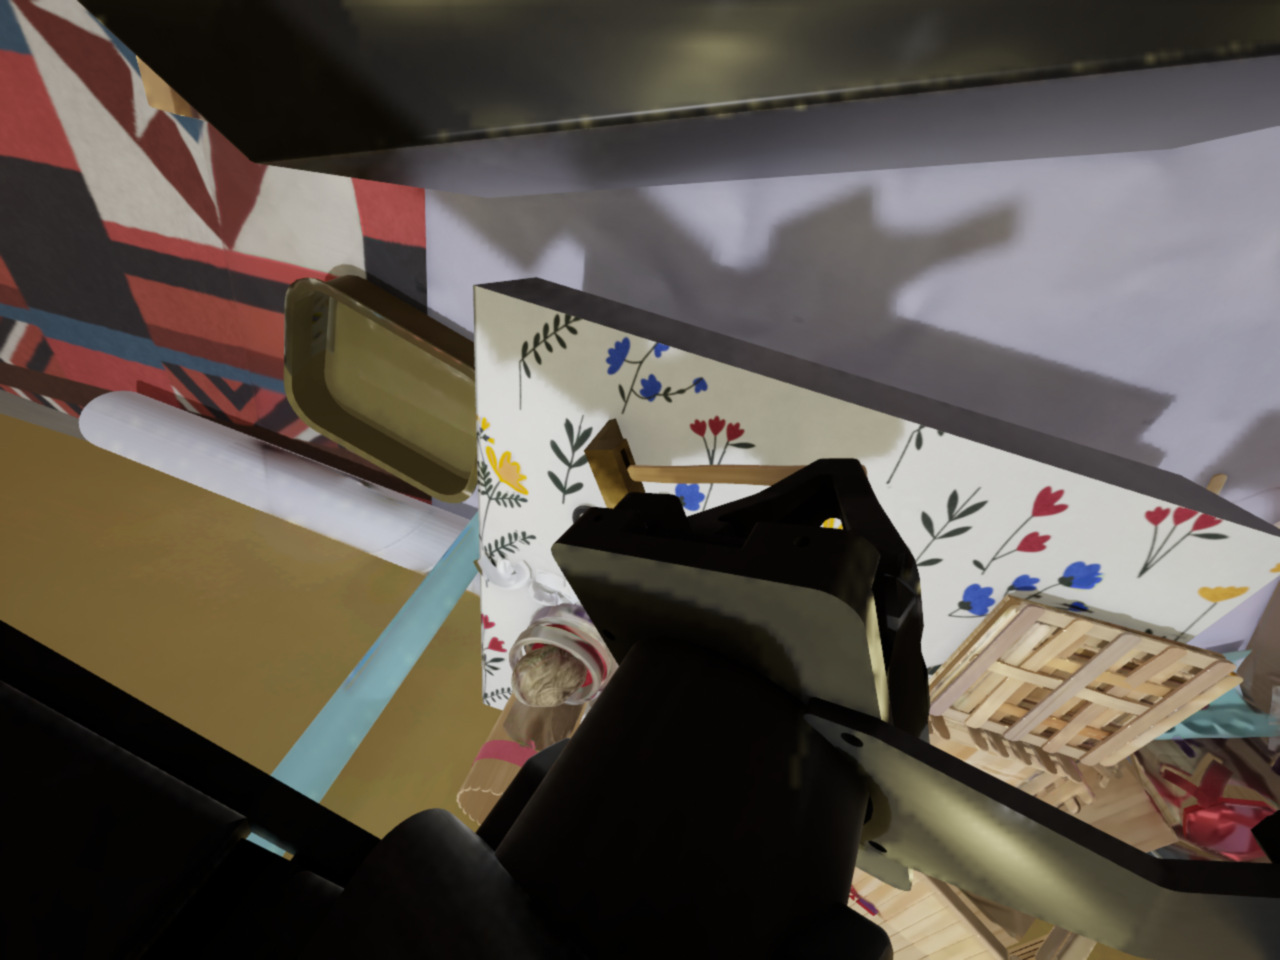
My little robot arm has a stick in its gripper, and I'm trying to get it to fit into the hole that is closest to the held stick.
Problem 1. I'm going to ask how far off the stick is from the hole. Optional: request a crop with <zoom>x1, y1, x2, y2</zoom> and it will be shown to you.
<zoom>590, 420, 690, 520</zoom>
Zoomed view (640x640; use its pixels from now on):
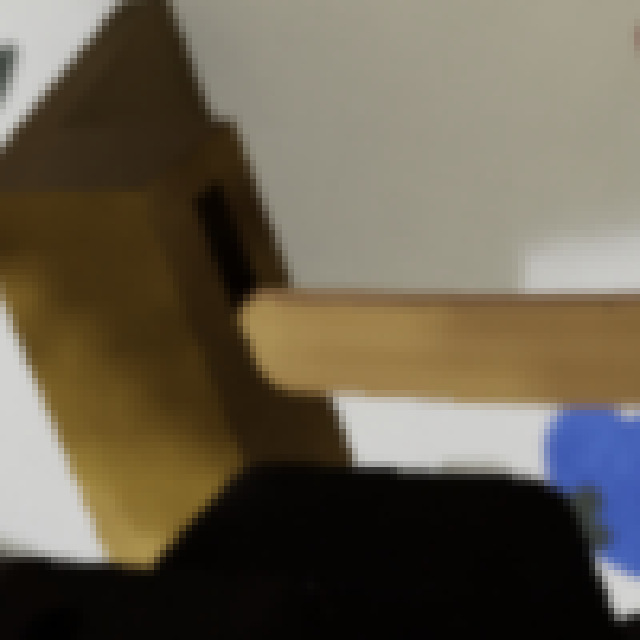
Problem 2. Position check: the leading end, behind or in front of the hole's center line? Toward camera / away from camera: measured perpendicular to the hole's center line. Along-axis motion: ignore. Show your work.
Leading end at x=256, y=340, hole at x=227, y=247
Gap along the axis ≈ 5.1 mm
Pushed straight in, it lands at x=211, y=340
Its miss has a component of 15.9 px toward the viewer
Scale that way ≈ 8.02 px/mm
Offset = 15.9 / 8.02 = 2.0 mm
Answer: In front
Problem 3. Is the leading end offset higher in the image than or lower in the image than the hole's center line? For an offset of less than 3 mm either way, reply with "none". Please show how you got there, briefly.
Leading end at x=256, y=340, hole at x=227, y=247
Gap along the axis ≈ 5.1 mm
Pushed straight in, it lands at x=211, y=340
Its miss has a component of 93.1 px toward the bottom of the picture
Scale that way ≈ 11.94 px/mm
Offset = 93.1 / 11.94 = 7.8 mm
Answer: Lower
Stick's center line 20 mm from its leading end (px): x=451, y=342
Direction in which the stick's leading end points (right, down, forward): [-0.77, -0.02, 0.64]
